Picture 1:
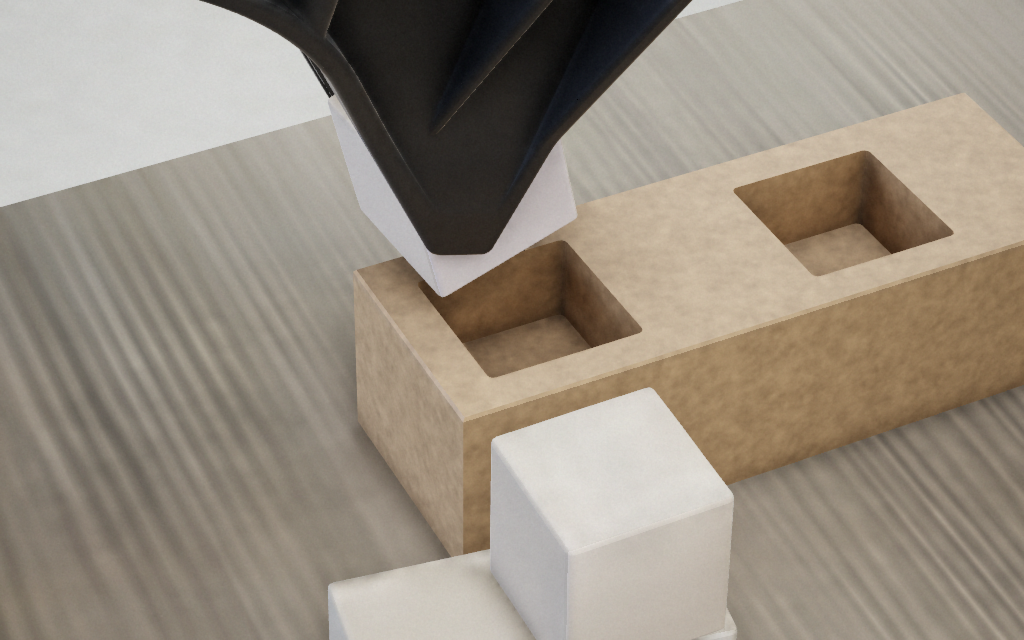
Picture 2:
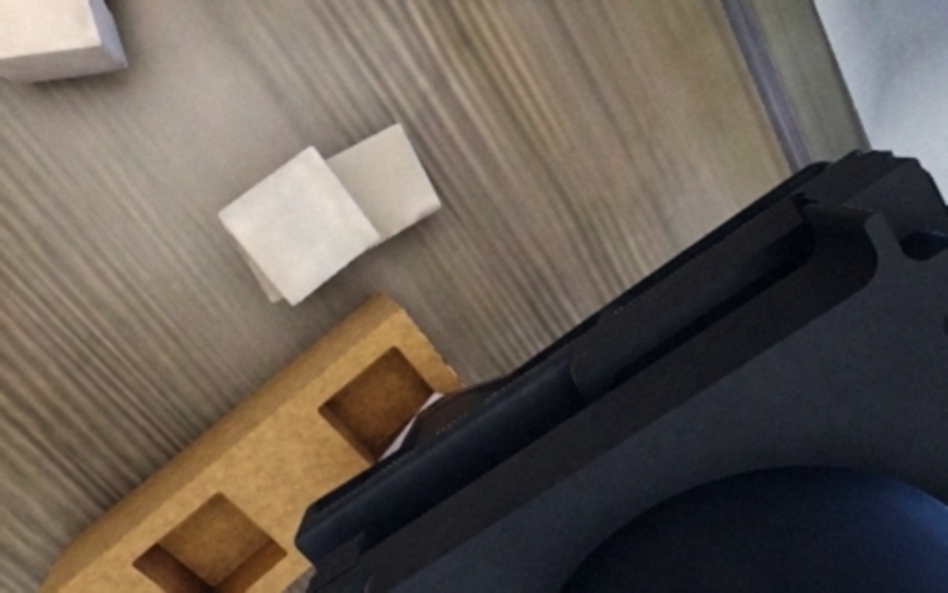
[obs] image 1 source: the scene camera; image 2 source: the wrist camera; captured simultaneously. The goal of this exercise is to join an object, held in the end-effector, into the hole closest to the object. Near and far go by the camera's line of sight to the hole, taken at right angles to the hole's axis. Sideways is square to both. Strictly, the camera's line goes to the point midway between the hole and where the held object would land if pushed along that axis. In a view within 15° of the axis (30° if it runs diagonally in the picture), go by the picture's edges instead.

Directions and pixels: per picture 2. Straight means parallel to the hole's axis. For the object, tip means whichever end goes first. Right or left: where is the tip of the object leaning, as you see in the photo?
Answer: left
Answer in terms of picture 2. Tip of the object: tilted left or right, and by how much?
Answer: Left by 13°
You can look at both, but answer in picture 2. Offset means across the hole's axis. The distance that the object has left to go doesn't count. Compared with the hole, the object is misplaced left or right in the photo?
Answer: Right
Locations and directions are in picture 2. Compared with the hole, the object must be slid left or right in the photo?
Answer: Left
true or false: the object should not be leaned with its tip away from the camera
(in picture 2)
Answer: true
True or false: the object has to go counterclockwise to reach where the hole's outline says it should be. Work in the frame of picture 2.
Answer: False.
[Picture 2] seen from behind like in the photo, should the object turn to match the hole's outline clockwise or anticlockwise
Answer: clockwise
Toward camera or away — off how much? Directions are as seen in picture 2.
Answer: 19.1 mm away from the camera.
